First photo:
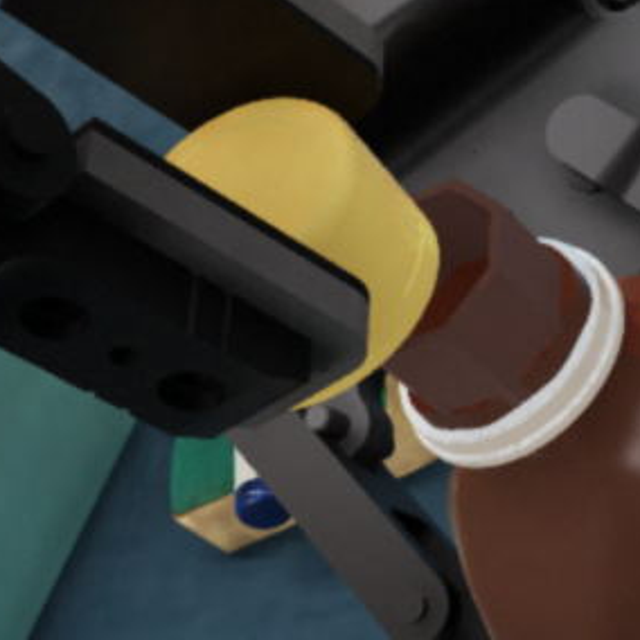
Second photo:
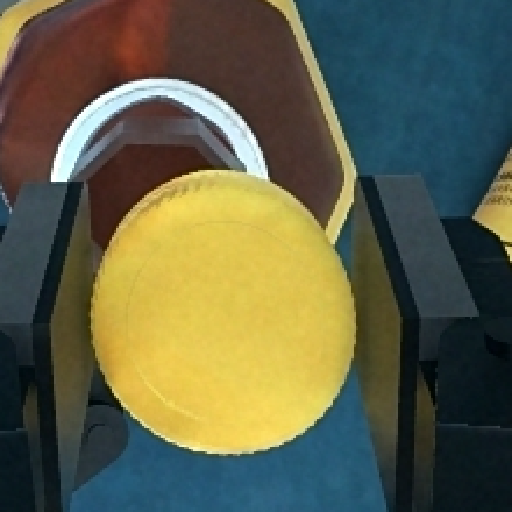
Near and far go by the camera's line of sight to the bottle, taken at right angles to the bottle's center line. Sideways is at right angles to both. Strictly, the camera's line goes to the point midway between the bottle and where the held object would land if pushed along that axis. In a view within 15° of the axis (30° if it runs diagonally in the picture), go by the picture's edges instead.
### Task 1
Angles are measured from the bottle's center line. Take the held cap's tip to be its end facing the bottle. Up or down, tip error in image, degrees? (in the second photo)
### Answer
Down 7°
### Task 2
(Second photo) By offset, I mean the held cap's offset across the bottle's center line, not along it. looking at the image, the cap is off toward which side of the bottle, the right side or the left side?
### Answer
the right side
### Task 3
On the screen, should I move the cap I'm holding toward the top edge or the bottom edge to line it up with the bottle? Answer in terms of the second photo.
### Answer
top
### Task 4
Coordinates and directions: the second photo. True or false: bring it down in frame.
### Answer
False
